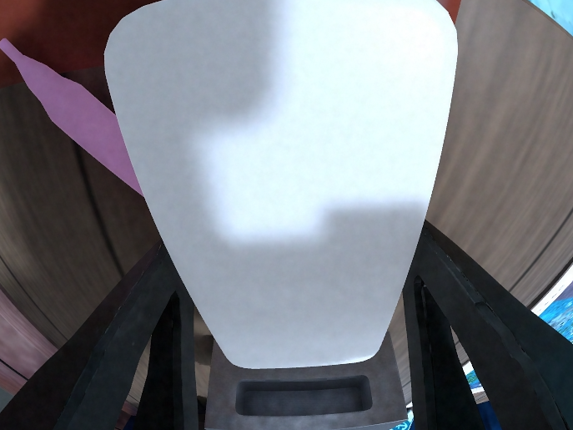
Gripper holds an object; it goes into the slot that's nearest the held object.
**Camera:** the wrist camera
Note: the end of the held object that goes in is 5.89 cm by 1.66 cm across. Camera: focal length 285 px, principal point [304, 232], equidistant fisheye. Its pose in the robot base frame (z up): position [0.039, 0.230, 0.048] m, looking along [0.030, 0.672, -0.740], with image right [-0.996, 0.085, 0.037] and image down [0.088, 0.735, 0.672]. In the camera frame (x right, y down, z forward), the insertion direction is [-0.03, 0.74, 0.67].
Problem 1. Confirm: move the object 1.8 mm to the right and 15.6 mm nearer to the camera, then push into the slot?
Not yet. Tilt the object's rear end 3.1° to the right, pivoting on its leading end. Then make that move, and guide it straight in.
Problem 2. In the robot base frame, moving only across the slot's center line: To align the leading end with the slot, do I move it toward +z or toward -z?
+z
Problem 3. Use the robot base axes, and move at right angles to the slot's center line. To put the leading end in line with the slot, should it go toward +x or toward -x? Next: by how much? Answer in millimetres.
-x, 0.2 mm
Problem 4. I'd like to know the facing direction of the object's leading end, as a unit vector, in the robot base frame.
[0.06, 1.00, 0.00]
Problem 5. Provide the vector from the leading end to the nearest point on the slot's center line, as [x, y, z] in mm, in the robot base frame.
[-0.2, 0.0, 15.7]
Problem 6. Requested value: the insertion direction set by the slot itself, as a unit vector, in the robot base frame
[0.11, 0.99, 0.00]
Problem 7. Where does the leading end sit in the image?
[303, 351]
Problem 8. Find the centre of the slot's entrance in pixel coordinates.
[304, 397]
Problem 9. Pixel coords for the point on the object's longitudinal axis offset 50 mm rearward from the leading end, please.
[297, 275]
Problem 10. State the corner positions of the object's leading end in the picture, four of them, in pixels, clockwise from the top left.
[244, 337], [360, 330], [366, 362], [242, 369]
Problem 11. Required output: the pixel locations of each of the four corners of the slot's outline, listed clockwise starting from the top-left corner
[236, 378], [368, 374], [373, 409], [234, 415]
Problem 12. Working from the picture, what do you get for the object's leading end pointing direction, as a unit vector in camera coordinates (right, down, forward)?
[0.03, 0.74, 0.67]
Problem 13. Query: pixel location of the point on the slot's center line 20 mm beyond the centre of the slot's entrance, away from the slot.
[305, 384]
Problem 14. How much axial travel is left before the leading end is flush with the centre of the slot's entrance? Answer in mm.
Unclear when looking along the axis: roughly 12 to 26 mm. A side view would settle it.
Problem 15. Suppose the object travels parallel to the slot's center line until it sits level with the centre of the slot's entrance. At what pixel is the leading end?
[302, 365]
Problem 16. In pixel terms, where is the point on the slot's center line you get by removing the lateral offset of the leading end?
[305, 386]
